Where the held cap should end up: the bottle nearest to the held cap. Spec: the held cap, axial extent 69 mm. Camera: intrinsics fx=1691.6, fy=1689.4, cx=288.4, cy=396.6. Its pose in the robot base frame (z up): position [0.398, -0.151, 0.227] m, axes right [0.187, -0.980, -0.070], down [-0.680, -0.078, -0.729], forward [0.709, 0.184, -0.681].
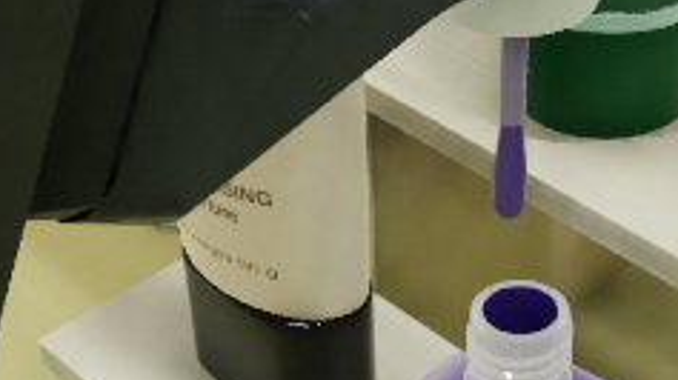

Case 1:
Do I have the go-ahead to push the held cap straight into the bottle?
Yes. It's lined up and straight, so slide it straight in.
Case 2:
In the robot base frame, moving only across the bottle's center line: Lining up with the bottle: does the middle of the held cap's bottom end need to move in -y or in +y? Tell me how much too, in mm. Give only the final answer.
-y, 1.6 mm
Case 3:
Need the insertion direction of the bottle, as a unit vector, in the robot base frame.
[0.00, 0.00, -1.00]
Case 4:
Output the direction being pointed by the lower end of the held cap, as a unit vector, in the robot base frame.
[-0.02, 0.01, -1.00]
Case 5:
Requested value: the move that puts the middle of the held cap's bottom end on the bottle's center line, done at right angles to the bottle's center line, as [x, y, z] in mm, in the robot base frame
[0.8, -1.6, 0.0]
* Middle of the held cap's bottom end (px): (508, 212)
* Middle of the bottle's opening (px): (520, 309)
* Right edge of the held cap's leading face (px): (525, 212)
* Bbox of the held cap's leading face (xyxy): [490, 202, 525, 222]
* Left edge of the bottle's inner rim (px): (482, 308)
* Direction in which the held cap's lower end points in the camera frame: [0.06, 0.74, 0.67]
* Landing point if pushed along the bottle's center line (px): (506, 312)
